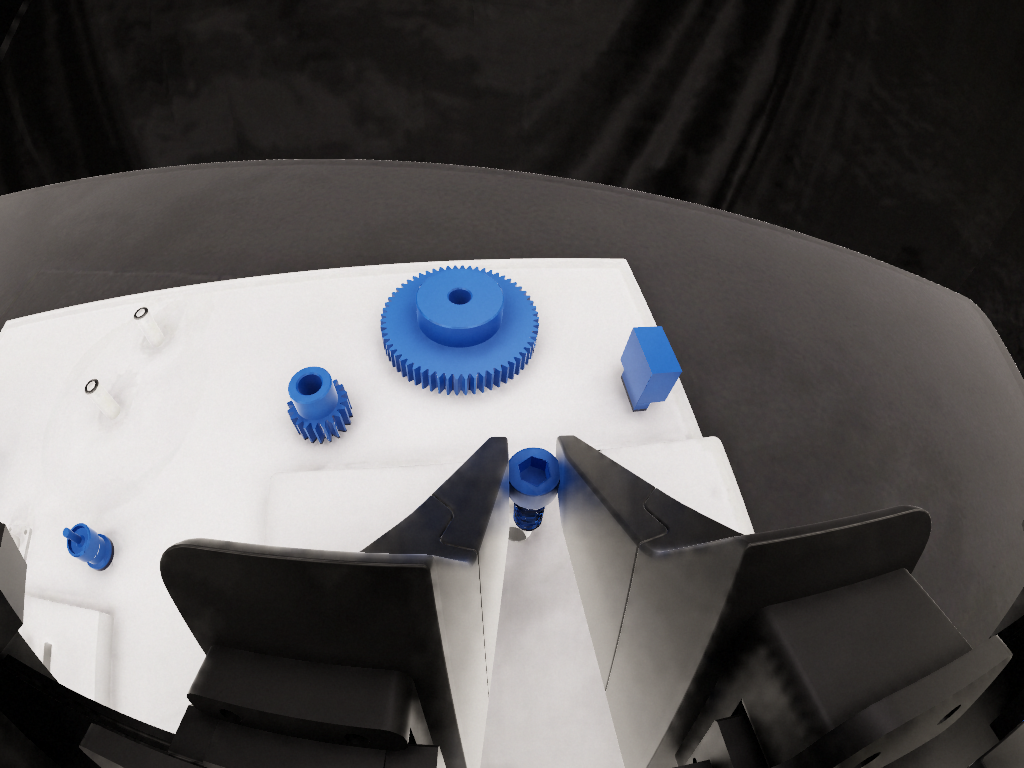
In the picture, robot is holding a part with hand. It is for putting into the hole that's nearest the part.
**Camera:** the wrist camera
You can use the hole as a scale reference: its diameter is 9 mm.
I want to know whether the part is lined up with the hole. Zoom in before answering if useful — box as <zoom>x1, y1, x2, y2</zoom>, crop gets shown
<zoom>480, 450, 580, 550</zoom>
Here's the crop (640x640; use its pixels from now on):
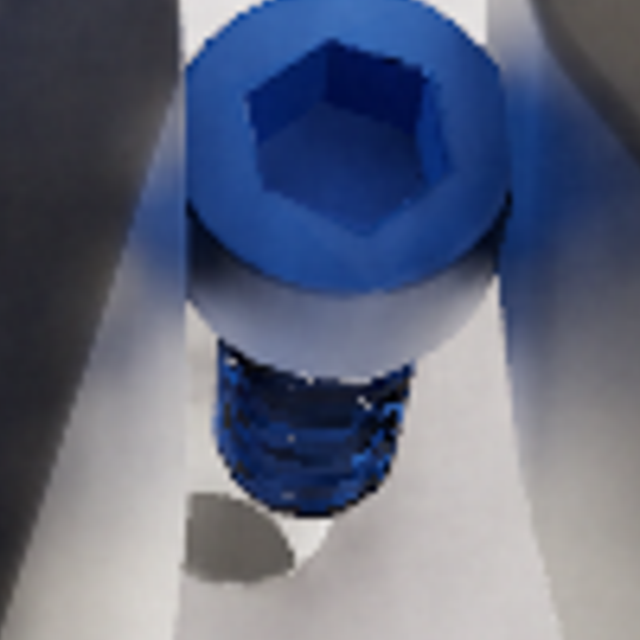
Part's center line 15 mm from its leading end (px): [325, 286]

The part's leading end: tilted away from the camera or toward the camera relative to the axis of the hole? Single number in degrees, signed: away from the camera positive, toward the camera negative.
-1
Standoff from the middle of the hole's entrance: 7 mm
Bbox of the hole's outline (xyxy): [134, 394, 333, 583]
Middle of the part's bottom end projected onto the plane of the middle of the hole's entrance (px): [287, 489]
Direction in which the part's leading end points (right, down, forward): [-0.02, 0.62, 0.78]
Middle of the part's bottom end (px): [305, 433]
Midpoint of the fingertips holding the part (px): [308, 47]

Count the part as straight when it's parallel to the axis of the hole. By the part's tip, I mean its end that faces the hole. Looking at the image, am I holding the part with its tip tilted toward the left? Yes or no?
No

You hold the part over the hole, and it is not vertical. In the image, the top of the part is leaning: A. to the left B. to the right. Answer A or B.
A
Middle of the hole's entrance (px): [234, 487]
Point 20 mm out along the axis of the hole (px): [282, 318]
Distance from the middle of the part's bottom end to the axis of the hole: 2 mm
